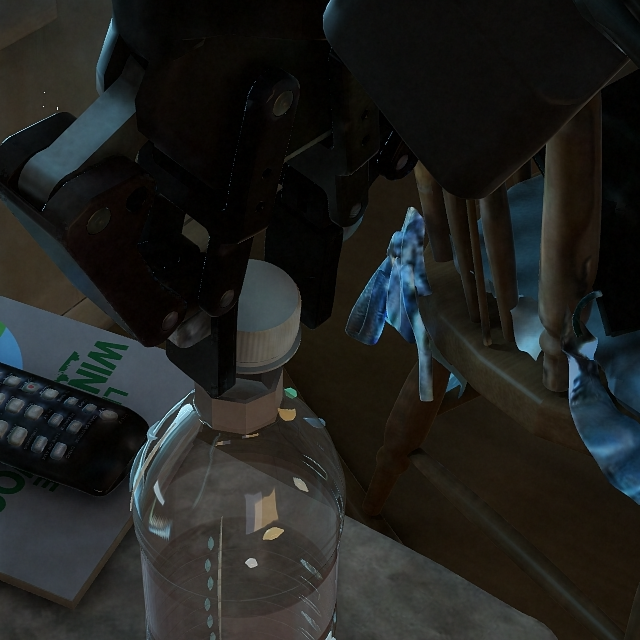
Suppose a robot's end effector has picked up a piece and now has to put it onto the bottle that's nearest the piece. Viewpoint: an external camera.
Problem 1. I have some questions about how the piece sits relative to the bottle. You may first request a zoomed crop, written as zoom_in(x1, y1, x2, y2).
zoom_in(110, 240, 310, 440)
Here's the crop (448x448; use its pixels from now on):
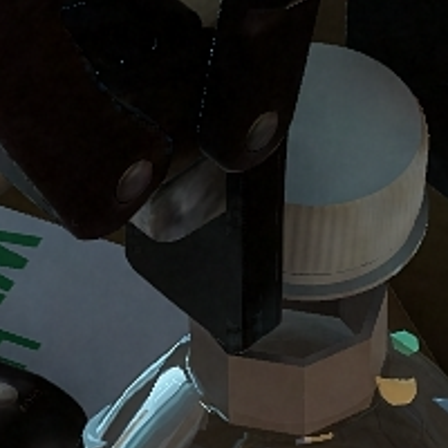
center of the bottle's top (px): (288, 297)
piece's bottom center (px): (305, 206)
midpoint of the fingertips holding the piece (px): (309, 221)
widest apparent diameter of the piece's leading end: 246 px
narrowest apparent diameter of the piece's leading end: 185 px
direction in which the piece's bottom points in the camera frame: [-0.09, 0.66, 0.74]
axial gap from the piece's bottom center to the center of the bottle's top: 5.1 mm
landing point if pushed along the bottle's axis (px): (305, 237)
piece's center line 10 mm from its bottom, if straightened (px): (305, 145)
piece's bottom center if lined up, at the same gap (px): (288, 267)
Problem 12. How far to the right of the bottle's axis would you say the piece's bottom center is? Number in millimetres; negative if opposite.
2.2
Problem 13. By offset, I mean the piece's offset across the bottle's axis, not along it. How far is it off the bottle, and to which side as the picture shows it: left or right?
2.2 mm to the right
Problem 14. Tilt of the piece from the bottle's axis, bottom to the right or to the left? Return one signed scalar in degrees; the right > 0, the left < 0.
-3
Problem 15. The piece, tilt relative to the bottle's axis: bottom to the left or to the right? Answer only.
left
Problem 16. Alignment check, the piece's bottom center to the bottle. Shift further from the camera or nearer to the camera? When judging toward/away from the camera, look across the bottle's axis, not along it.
nearer
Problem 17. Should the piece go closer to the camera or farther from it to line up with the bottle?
Closer
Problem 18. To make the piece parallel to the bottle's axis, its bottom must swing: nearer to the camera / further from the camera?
nearer
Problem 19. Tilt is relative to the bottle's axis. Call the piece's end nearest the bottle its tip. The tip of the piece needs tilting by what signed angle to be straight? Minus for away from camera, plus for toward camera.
+8°
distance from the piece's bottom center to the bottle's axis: 11.3 mm
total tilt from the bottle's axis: 8°
